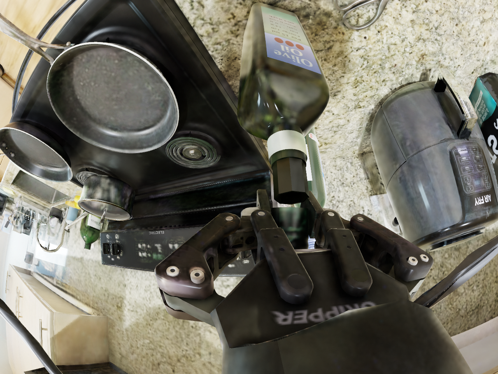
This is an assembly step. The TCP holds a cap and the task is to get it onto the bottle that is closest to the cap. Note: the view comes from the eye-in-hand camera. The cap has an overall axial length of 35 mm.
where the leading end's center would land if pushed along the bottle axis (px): (286,200)
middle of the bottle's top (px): (291,198)
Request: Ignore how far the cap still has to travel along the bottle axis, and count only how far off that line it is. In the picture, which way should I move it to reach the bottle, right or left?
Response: right
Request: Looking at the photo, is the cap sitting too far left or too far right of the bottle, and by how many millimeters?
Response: Too far left, 3.6 mm
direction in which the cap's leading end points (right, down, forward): [0.03, -0.98, 0.20]
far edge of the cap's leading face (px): (288,211)
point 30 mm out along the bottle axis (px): (294,239)
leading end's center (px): (287,209)
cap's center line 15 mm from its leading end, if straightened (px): (288,229)
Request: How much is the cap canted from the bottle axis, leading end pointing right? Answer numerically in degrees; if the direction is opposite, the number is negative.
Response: 3.9
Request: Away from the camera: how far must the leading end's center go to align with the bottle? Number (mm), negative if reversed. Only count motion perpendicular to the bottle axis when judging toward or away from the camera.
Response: -3.7
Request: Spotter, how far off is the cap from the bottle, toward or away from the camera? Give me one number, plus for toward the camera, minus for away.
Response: -3.7 mm
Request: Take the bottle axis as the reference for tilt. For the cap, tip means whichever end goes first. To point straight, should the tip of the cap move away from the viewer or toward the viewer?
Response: away
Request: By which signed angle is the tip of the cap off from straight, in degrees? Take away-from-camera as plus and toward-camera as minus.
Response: -14.2°
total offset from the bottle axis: 5.1 mm
